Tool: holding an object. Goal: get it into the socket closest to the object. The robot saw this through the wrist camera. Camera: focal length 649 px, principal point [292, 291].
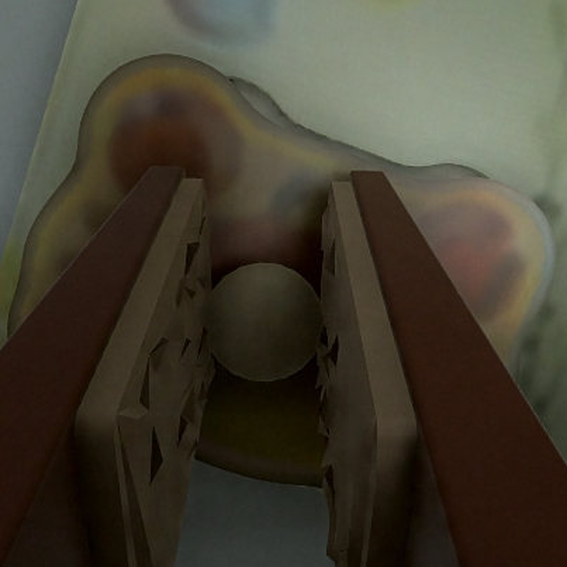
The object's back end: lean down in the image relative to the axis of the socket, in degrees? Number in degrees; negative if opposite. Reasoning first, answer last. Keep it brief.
Leading end at [283, 298]
10 mm back along its center line: [284, 311]
If it were straight, that would be at [284, 314]
The difference has a component of 2.9 px up in the image
At about 9.25 px/mm, that's 2.9 / 9.25 = 0.3 mm
Its back end leans asin(0.3 / 10) = 2° that way, so its leading end points down in the image
So: -2
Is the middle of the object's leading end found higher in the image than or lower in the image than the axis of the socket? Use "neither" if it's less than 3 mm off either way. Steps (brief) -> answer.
Leading end at [283, 298], socket at [308, 263]
Gap along the axis ≈ 21.4 mm
Pushed straight in, it lands at [282, 275]
Its miss has a component of 12.1 px down in the image
Scale that way ≈ 6.45 px/mm
Offset = 12.1 / 6.45 = 1.9 mm
So: neither
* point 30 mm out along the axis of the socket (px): [321, 295]
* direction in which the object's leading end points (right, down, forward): [-0.02, -0.13, 0.99]
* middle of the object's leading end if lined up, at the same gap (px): [316, 283]
